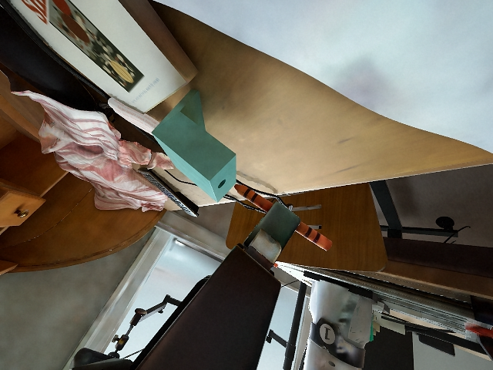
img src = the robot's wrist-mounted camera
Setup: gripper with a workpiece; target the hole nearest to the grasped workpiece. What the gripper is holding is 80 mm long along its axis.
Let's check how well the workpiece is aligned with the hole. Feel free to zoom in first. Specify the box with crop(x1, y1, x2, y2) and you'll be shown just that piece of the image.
crop(170, 130, 270, 230)
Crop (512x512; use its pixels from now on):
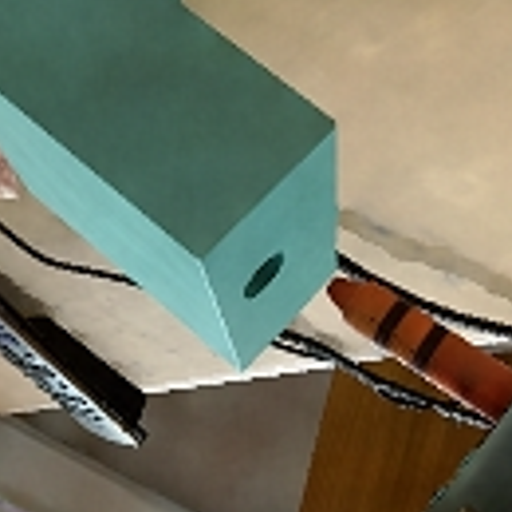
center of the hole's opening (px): [264, 275]
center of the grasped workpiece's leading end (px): [330, 283]
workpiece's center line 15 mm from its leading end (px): [413, 337]
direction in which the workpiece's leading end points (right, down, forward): [-0.83, -0.53, 0.16]
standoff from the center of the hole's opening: 8.9 mm
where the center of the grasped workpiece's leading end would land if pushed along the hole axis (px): [286, 248]
